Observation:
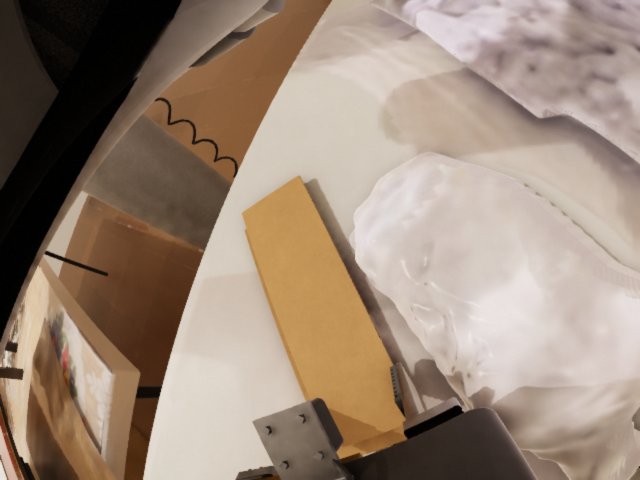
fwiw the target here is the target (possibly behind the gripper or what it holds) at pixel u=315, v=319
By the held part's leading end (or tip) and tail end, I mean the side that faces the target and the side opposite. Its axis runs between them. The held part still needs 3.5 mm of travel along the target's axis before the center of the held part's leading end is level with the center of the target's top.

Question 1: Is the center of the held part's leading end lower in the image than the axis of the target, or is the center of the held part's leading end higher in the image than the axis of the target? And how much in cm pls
1.3 cm higher
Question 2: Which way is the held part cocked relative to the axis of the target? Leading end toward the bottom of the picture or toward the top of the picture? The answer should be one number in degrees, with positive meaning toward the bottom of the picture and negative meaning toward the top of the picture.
-0.6
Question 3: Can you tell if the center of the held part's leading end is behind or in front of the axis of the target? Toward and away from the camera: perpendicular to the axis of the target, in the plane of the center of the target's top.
Behind
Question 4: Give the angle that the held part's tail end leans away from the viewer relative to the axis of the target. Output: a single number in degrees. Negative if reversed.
-1.0
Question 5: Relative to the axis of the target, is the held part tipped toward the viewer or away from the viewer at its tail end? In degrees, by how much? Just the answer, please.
1.0 degrees toward
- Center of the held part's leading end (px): [315, 301]
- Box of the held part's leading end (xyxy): [243, 176, 418, 449]
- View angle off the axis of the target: 24.3 degrees
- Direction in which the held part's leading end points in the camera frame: [0.37, 0.32, 0.87]
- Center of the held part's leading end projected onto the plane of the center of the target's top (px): [316, 302]
